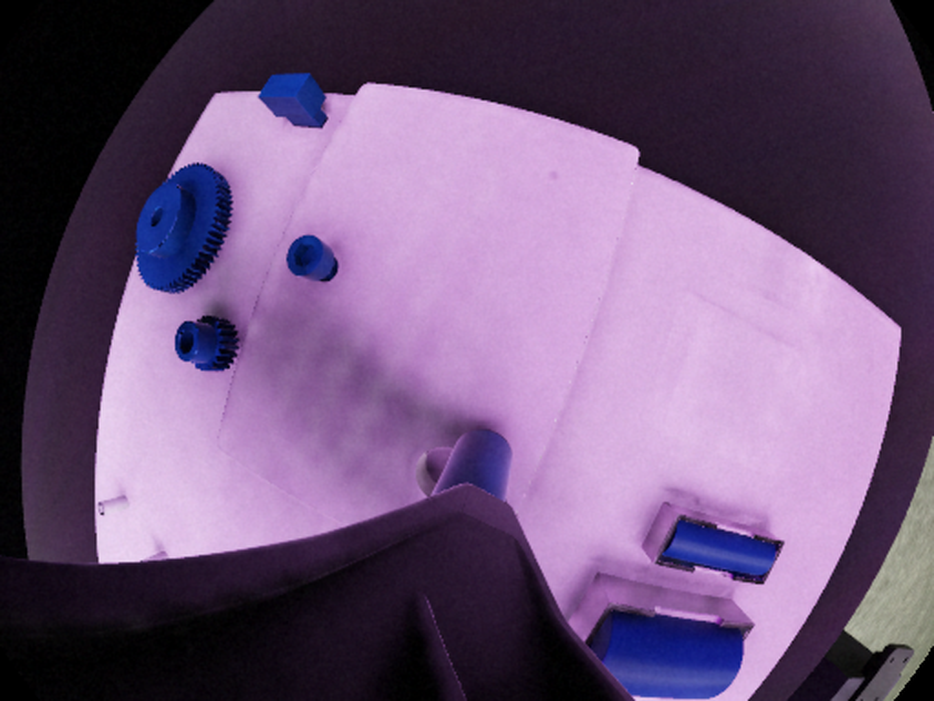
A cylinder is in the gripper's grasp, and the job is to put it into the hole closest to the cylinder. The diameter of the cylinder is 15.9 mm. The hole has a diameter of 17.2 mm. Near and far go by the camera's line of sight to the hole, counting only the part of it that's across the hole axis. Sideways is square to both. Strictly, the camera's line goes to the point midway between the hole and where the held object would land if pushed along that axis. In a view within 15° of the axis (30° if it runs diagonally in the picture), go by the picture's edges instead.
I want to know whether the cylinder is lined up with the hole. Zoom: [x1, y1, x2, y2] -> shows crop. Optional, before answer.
[380, 330, 650, 600]
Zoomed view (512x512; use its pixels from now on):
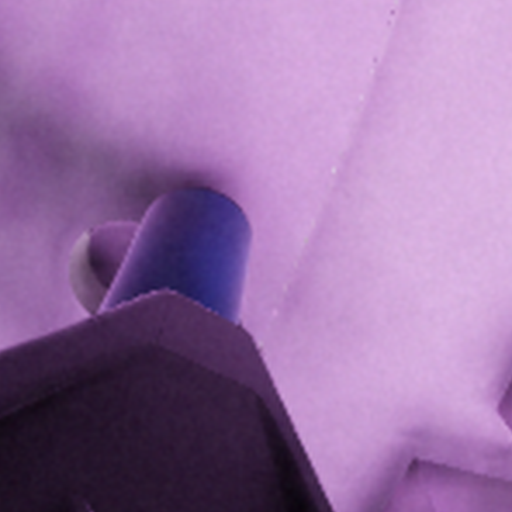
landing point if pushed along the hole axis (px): (199, 227)
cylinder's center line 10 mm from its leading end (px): (186, 270)
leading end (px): (197, 235)
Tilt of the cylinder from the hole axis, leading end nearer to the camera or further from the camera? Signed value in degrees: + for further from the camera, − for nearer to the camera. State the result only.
-15.6
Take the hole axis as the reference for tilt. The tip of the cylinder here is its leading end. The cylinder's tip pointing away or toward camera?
toward
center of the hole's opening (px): (123, 274)
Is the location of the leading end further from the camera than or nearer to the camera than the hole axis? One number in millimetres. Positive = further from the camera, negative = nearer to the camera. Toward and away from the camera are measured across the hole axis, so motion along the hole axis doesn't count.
-12
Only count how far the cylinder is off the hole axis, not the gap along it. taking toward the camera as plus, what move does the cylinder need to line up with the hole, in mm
-12 mm
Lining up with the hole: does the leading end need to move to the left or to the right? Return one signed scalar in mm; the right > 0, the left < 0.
-7
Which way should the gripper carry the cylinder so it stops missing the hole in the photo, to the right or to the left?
It should carry it to the left.
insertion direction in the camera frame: [0.11, 0.06, 0.99]
